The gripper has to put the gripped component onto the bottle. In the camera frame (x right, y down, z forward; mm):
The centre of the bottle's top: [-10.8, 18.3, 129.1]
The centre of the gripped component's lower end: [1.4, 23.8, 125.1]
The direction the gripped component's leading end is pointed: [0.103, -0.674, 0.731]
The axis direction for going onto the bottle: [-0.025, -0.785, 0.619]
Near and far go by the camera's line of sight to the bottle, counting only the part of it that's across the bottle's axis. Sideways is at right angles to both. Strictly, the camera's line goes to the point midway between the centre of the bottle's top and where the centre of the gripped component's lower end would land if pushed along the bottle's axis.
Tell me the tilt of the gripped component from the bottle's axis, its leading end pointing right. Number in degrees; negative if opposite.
8

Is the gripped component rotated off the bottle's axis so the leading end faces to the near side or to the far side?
far side

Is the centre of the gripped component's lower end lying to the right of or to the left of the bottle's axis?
right
